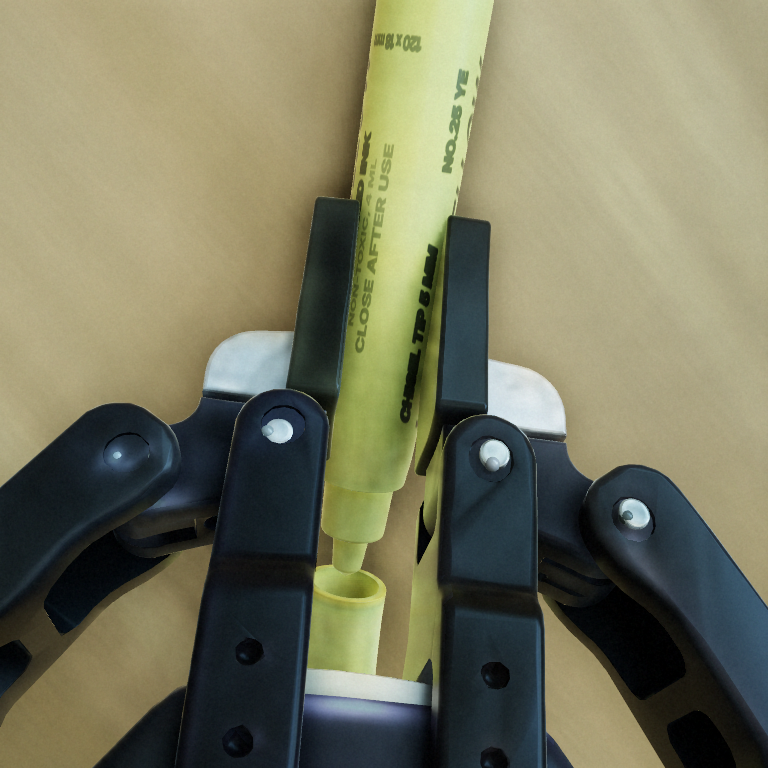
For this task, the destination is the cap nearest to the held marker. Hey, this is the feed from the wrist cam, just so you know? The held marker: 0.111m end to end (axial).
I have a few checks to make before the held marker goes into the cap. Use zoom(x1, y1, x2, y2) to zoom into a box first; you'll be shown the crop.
zoom(250, 400, 470, 620)
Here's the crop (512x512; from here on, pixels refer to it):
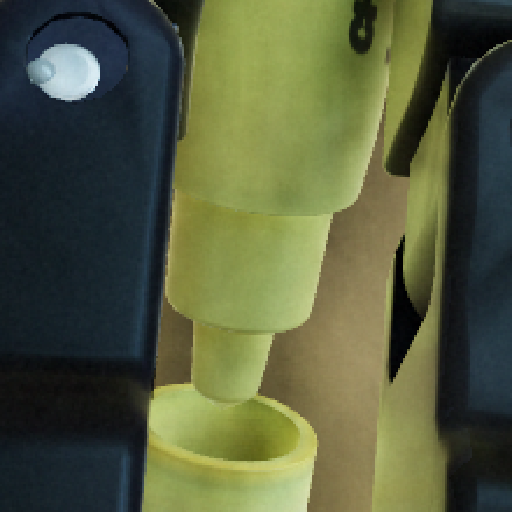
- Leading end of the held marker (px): (220, 410)
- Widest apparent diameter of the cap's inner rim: 157 px
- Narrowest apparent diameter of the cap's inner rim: 67 px
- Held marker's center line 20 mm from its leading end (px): (259, 168)
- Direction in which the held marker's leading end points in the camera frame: [-0.15, 0.96, 0.23]
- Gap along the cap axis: 2.8 mm
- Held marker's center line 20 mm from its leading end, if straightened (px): (266, 167)
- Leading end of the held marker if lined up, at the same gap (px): (229, 392)
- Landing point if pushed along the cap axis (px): (214, 442)

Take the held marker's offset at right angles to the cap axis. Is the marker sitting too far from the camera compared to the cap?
No

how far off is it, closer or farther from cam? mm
closer, 3.5 mm

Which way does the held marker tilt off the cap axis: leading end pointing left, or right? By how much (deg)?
1.5 degrees right

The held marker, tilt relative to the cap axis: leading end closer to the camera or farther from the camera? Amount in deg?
1.4 degrees farther

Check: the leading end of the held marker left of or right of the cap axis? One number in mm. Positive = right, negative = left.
-0.4
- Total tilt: 2.0 degrees
